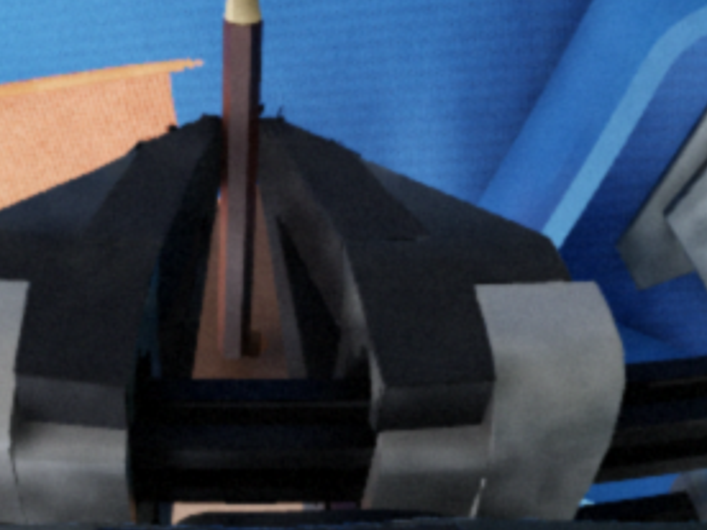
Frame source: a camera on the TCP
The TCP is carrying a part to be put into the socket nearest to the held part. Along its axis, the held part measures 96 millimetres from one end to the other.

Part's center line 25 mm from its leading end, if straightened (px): (238, 257)
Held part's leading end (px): (233, 350)

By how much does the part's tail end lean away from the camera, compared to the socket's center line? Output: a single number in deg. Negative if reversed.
-1

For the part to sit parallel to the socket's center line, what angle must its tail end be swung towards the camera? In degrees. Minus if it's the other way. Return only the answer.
-1
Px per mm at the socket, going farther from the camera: 2.9
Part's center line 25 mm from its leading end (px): (237, 258)
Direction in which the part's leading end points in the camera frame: [-0.01, 0.89, 0.45]

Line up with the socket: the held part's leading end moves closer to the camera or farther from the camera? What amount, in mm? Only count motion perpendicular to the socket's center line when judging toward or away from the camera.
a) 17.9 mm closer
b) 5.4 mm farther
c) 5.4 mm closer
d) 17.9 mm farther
b

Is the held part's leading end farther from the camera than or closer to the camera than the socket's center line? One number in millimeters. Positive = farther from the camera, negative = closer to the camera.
-5.4

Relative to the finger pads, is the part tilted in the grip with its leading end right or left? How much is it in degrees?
1° left
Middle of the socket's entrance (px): (247, 343)
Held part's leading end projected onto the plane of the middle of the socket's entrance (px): (232, 358)
